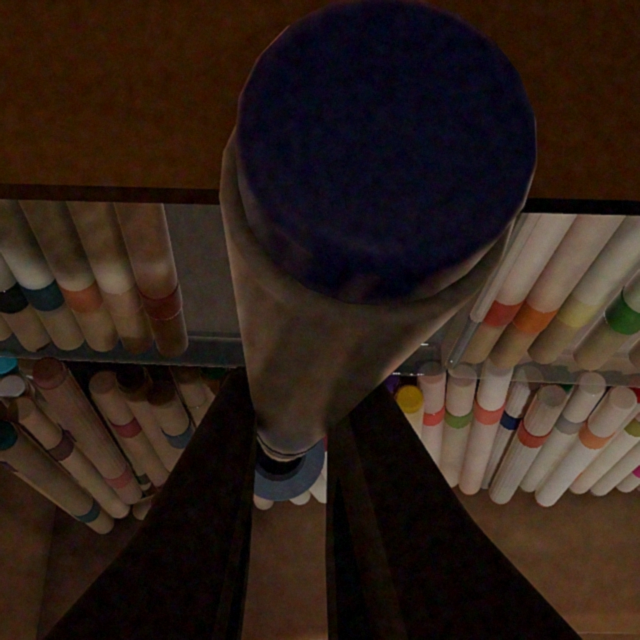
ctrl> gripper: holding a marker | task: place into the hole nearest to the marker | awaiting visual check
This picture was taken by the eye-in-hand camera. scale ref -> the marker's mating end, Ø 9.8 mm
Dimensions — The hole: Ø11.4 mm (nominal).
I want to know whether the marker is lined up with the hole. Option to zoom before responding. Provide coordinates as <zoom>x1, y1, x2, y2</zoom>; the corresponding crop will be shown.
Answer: <zoom>190, 360, 360, 530</zoom>
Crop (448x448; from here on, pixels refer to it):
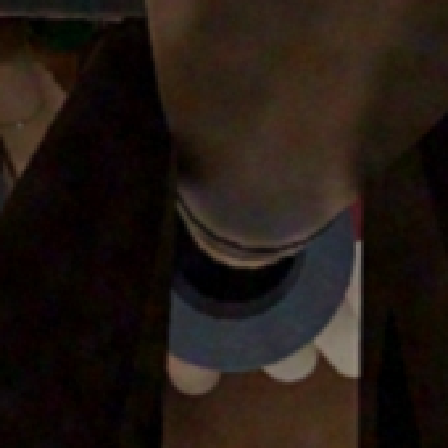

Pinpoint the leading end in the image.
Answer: (247, 202)

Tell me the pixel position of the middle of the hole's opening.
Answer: (232, 245)

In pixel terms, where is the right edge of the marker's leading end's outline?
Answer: (312, 202)

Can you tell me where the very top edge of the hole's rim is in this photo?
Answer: (233, 170)

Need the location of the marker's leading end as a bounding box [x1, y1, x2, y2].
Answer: [183, 138, 311, 267]

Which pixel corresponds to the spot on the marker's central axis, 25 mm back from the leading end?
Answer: (257, 174)

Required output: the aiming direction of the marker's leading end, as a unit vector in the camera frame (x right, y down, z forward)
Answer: [-0.07, 0.23, 0.97]

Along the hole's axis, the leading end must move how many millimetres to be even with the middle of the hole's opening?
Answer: Hard to tell from nearly end-on: about 2 to 18 mm. A look from the side would help.

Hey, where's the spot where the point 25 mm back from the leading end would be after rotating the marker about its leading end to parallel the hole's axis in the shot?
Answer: (247, 206)

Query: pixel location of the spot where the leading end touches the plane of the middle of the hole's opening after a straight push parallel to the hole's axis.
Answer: (247, 202)

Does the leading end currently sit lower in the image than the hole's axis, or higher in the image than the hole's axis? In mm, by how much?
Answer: 3 mm higher

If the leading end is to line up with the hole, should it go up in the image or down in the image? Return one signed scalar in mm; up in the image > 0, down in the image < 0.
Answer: -3

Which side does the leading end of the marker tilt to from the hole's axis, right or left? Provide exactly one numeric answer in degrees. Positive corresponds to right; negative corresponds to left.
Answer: -1

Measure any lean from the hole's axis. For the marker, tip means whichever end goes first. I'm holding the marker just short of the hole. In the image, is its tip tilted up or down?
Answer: Down

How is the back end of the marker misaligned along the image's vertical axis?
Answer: Tilted up

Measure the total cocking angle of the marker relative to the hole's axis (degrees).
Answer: 5
